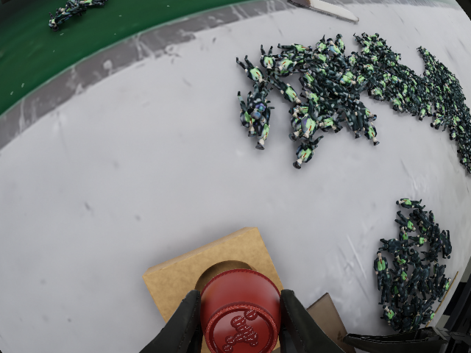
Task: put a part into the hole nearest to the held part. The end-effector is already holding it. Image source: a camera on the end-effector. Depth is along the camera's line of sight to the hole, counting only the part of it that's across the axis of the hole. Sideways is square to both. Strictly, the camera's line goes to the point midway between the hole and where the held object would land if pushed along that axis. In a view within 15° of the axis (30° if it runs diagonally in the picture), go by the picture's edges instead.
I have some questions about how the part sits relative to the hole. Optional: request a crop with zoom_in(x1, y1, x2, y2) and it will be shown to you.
zoom_in(170, 203, 320, 353)
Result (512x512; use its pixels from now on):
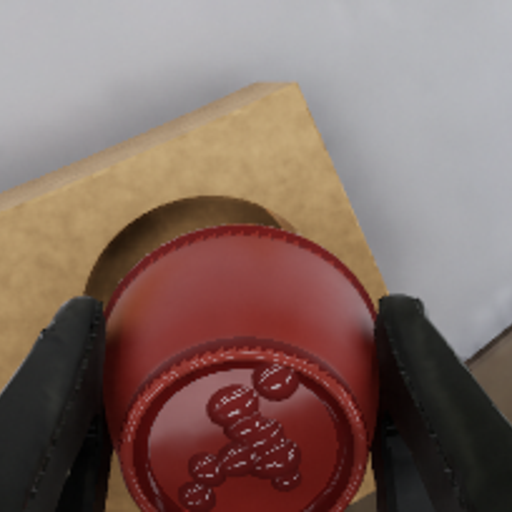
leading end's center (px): (240, 358)
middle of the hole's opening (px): (208, 316)
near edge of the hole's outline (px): (137, 217)
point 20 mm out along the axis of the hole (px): (237, 356)
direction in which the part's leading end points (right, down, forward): [0.01, 0.22, 0.98]
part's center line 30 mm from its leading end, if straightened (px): (310, 448)
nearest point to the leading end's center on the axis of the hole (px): (238, 357)
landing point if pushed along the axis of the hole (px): (209, 317)

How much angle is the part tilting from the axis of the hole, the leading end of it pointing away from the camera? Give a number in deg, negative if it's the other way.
7

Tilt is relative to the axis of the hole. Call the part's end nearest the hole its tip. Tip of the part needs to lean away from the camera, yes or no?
No
